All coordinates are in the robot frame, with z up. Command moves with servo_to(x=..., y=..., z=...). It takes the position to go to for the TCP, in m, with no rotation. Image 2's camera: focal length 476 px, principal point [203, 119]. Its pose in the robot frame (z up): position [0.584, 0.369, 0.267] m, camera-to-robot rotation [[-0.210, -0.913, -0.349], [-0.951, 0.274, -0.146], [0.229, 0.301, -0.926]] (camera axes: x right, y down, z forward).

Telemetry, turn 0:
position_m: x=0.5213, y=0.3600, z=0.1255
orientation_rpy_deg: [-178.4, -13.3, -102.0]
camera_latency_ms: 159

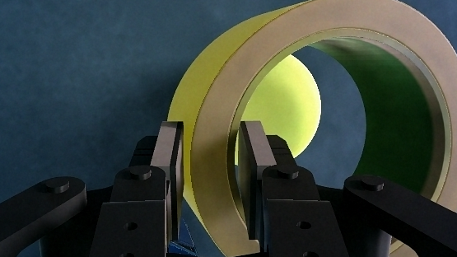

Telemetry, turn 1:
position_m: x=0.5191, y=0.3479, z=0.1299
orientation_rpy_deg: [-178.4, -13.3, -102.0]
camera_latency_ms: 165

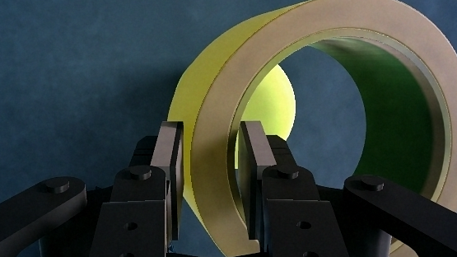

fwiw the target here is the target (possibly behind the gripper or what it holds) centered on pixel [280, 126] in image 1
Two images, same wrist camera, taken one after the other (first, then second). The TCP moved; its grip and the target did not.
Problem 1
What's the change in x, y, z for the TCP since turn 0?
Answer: x=-0.0022, y=-0.0121, z=0.0044
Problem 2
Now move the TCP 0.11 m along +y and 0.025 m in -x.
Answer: servo_to(x=0.4941, y=0.4579, z=0.1299)
